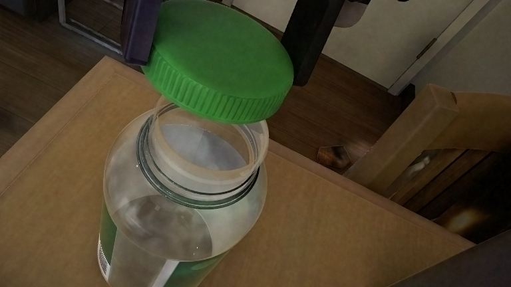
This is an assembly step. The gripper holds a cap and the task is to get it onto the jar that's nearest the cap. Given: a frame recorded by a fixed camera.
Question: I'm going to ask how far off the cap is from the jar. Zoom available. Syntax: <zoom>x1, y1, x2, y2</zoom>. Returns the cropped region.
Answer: <zoom>100, 0, 350, 250</zoom>
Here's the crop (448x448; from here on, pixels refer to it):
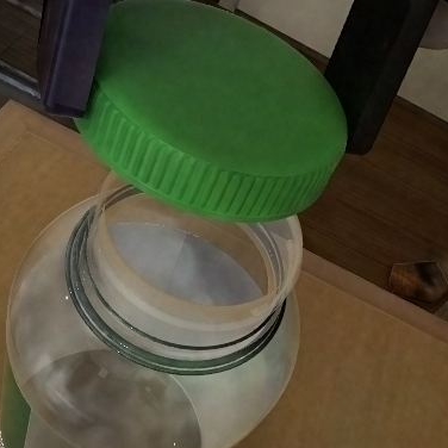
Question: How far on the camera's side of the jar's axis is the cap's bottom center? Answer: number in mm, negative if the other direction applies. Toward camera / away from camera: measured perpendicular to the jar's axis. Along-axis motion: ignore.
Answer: -14
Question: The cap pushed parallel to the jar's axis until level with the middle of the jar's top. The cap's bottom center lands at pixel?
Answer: (190, 164)
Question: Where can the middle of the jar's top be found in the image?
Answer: (206, 218)
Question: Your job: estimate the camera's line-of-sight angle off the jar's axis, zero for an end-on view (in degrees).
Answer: 41 degrees
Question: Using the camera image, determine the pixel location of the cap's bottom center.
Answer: (207, 121)
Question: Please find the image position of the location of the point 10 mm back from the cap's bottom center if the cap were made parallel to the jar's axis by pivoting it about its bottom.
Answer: (220, 87)
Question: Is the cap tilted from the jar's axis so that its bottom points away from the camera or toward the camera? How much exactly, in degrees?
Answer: Toward, 7 degrees
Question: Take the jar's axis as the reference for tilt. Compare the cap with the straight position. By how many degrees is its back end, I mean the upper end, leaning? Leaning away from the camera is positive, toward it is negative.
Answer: +7°
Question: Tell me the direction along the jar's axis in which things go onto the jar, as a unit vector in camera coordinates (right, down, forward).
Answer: [-0.36, 0.55, 0.75]
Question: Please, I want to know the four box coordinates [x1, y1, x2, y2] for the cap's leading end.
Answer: [68, 37, 328, 222]
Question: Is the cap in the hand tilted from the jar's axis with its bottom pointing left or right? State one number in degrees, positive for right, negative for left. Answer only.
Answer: -1
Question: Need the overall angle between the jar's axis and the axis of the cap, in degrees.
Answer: 7 degrees
